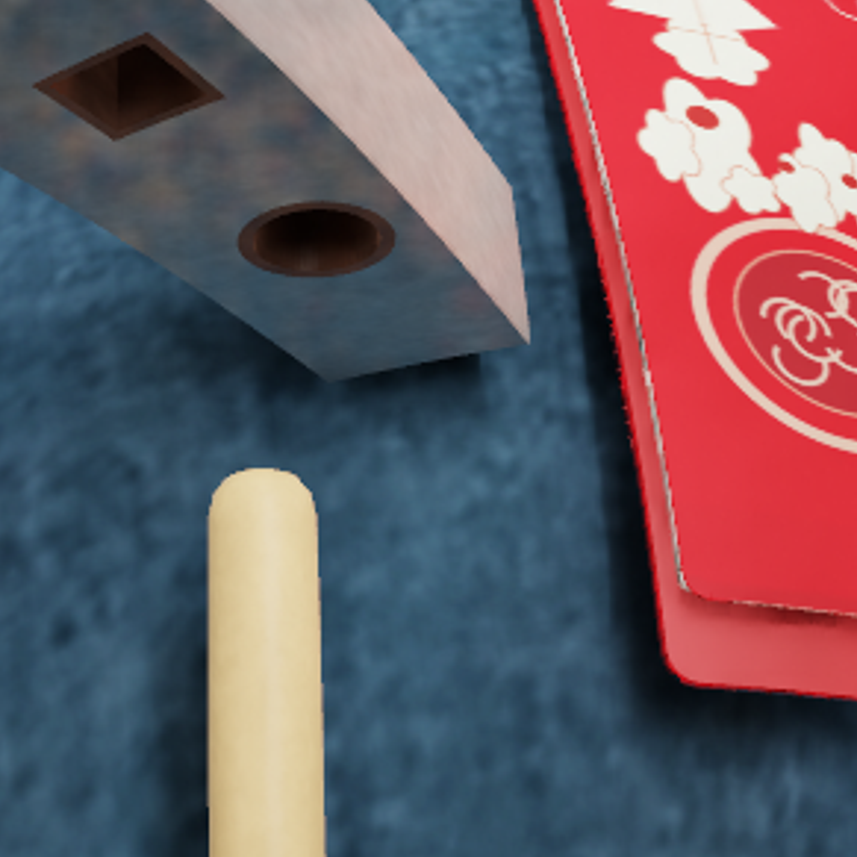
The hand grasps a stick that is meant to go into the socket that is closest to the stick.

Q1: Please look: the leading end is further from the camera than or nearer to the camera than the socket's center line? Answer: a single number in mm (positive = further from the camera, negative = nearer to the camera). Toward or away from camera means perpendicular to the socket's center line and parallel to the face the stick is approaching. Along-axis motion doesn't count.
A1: 8.2

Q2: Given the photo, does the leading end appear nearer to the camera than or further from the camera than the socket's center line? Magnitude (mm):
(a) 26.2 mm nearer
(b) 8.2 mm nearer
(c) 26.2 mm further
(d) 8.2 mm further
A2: d

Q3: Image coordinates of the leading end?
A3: (261, 474)

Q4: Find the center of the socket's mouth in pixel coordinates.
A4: (316, 241)

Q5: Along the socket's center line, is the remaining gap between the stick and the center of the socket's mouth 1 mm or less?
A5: no

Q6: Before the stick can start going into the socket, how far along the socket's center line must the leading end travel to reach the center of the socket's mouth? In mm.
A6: 30.1 mm

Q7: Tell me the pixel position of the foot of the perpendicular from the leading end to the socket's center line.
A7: (330, 447)

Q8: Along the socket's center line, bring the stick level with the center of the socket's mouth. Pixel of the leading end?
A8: (251, 275)

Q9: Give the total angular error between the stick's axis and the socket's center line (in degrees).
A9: 2°
